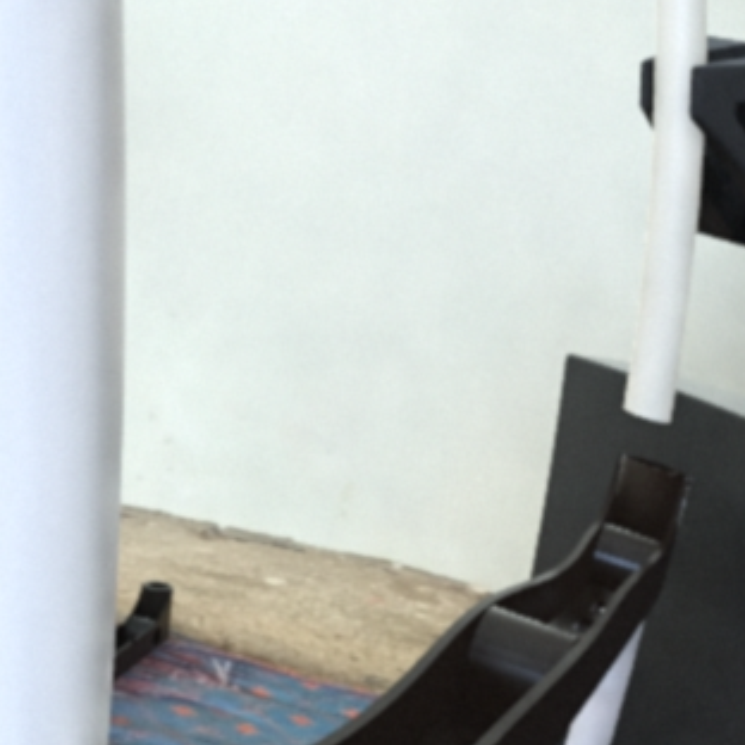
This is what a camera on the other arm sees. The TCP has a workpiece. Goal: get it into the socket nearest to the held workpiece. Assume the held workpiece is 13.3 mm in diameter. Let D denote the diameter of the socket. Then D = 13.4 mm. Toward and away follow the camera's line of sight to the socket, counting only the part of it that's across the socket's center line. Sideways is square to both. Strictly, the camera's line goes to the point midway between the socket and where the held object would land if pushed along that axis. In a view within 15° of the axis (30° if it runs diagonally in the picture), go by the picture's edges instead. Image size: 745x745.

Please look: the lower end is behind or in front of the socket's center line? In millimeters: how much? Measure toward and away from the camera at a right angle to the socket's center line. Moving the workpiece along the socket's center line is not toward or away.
Hard to tell from this view: somewhere between 23 mm in front and 2 mm behind. I'd look again from closer, or from another side.
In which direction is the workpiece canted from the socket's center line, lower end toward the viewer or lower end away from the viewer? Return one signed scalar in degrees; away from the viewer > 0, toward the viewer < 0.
4.9
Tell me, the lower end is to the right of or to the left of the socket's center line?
left
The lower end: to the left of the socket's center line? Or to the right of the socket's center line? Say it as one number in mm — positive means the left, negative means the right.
5
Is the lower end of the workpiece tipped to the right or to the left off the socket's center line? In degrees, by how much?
left, 0.5 deg
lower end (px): (647, 414)
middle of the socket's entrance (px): (654, 465)
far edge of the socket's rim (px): (655, 462)
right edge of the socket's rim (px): (677, 472)
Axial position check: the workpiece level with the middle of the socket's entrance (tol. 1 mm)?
no
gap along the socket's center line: 14 mm
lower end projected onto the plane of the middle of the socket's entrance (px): (639, 462)
